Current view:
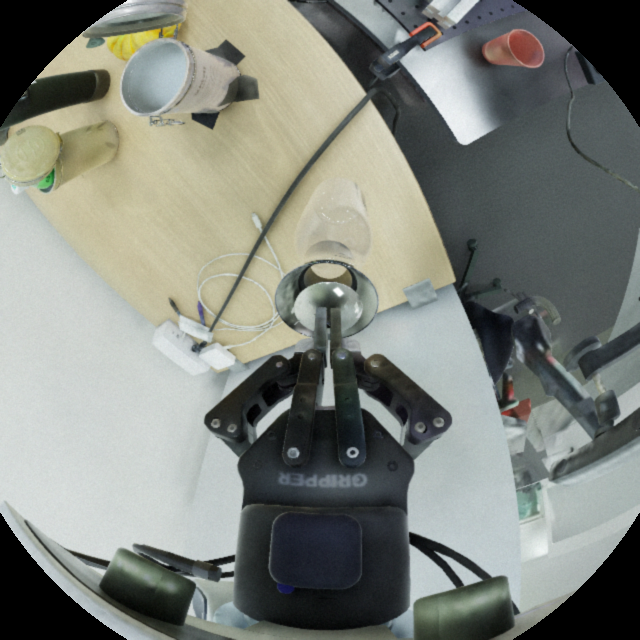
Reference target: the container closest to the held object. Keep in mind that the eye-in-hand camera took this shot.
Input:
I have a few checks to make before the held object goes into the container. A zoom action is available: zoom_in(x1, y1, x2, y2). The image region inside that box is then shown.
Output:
zoom_in(230, 170, 450, 390)
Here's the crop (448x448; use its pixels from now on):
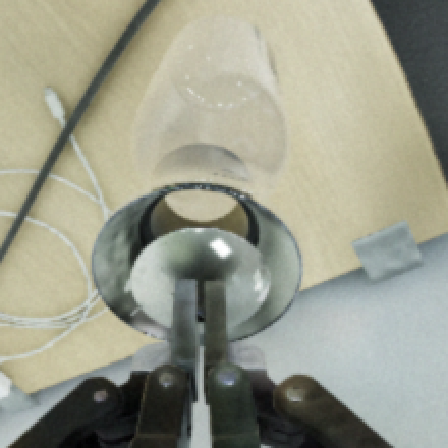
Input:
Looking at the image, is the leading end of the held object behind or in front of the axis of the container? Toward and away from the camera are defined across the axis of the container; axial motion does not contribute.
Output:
In front
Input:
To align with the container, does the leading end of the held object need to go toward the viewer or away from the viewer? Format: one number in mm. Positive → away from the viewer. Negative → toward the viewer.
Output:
4.3
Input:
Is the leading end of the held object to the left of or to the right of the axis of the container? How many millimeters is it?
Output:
0.9 mm right
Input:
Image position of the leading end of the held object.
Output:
(200, 272)
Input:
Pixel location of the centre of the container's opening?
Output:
(197, 276)
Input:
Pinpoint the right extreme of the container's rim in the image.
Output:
(298, 285)
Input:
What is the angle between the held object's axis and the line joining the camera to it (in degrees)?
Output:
40
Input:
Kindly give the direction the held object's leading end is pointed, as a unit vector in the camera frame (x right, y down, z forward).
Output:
[0.01, -0.70, 0.72]
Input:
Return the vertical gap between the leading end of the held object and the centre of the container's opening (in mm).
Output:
2.3
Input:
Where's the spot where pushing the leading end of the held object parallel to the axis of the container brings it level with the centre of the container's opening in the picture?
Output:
(200, 268)
